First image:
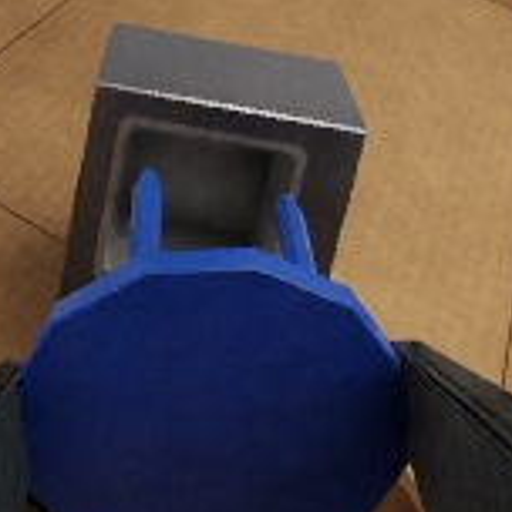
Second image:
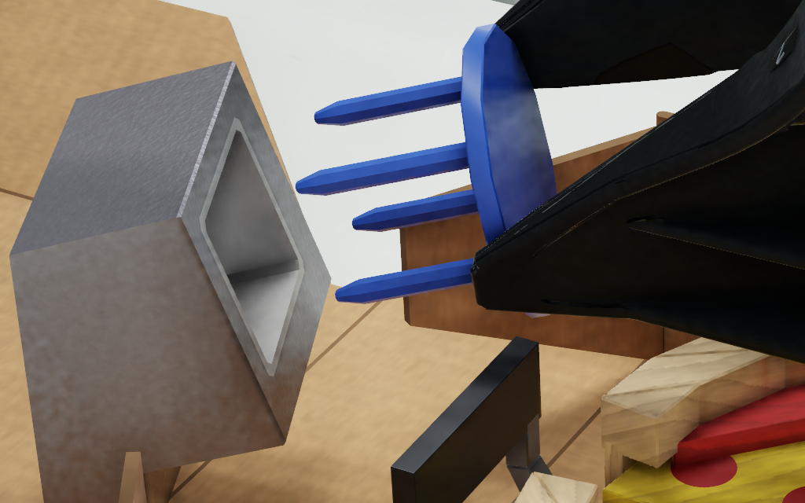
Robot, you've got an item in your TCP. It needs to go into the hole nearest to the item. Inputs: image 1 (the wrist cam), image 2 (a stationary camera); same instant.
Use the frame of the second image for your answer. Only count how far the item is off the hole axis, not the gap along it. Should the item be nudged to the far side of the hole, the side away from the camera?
Yes

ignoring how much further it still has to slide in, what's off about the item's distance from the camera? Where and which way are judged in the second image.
it's too close

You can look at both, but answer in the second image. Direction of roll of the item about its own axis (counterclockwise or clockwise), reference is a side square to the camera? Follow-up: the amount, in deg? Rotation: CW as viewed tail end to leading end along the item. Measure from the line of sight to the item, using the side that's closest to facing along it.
30.4° counterclockwise

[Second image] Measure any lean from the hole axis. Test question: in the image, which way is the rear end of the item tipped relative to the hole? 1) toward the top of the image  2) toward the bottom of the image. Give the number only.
2

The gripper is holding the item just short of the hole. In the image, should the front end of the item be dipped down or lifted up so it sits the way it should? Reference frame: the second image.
down

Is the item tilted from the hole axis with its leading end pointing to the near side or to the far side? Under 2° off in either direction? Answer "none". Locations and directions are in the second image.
Near side

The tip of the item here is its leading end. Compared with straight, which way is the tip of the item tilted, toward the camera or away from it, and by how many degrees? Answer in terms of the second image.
Toward the camera, 3.5°

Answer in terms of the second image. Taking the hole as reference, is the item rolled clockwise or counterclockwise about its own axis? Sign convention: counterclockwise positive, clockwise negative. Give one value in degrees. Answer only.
-0.9

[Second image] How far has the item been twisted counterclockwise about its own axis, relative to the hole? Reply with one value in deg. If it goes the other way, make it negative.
-0.9
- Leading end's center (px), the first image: (202, 243)
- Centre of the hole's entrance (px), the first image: (197, 214)
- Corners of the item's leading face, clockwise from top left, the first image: (141, 165), (294, 192), (260, 317), (114, 292)
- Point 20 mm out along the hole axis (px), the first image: (197, 280)
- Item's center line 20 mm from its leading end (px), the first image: (206, 330)
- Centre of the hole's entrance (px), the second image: (253, 246)
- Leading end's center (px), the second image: (325, 206)
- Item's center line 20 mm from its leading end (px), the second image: (429, 187)
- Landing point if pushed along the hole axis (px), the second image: (244, 225)
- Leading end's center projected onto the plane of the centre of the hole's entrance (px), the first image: (202, 192)

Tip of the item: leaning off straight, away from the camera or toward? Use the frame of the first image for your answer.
Toward

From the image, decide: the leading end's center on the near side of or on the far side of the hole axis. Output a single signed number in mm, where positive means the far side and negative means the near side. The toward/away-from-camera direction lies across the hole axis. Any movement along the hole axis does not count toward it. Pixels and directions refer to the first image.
-4.8

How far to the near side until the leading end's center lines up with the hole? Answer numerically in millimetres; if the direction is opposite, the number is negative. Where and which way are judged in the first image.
-4.8
